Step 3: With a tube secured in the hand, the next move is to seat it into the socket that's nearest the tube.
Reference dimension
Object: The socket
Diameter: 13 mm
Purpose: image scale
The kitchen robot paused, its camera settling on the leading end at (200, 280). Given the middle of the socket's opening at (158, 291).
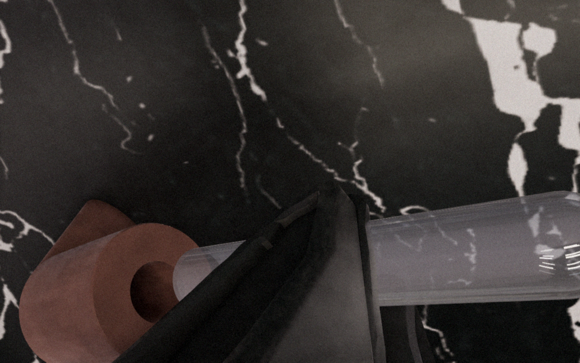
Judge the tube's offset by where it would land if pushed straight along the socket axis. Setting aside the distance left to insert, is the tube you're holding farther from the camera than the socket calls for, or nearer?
Nearer
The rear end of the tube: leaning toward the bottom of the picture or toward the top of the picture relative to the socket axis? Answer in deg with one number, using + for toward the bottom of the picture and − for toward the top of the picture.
4
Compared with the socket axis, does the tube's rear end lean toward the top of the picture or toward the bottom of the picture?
down
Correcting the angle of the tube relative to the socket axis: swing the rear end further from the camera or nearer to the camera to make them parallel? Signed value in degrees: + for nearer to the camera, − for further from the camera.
-1
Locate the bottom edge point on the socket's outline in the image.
(164, 322)
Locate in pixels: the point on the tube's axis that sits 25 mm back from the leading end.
(287, 271)
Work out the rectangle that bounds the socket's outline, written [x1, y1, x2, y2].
[130, 261, 184, 323]
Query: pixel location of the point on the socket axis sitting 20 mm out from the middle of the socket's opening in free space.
(212, 280)
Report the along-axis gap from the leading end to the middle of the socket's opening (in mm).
19.0
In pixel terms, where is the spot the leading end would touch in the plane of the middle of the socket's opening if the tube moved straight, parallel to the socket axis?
(150, 291)
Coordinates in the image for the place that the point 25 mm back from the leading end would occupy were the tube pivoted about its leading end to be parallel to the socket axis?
(286, 261)
